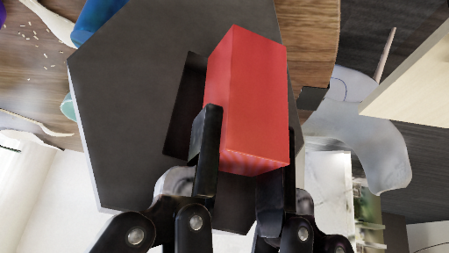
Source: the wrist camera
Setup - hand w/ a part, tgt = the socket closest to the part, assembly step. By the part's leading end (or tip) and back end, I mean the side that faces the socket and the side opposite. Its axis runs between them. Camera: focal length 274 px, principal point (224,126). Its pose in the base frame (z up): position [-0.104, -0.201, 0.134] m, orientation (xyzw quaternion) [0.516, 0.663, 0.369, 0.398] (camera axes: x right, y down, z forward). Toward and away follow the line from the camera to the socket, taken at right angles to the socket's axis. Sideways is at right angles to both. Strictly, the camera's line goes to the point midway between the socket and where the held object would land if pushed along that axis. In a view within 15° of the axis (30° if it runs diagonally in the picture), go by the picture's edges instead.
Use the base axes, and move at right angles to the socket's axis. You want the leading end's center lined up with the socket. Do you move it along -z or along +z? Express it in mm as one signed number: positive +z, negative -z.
-4.3
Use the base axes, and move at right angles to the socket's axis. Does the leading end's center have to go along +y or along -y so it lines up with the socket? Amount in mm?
-y, 10.3 mm
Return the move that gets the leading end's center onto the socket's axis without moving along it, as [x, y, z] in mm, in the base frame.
[-3.1, -10.3, -4.3]
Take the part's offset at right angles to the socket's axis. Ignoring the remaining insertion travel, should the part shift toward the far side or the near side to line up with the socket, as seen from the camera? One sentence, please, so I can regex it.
It should shift toward the near side.
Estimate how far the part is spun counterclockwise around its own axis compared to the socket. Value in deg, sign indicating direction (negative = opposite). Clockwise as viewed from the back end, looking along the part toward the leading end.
4.9
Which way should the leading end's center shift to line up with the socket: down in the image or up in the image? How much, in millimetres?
Up, 11.4 mm
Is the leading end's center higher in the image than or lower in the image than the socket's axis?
Lower
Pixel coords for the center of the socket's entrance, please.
(204,107)
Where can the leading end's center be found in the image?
(228,114)
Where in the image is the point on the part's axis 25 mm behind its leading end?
(255,93)
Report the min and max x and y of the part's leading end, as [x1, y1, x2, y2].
[195, 57, 254, 177]
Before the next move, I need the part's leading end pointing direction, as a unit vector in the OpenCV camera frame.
[-0.45, 0.33, 0.83]
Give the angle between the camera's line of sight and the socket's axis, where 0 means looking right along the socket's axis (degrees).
31.6°
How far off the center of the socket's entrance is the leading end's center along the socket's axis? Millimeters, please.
9.3 mm
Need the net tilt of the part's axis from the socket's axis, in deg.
1.6°
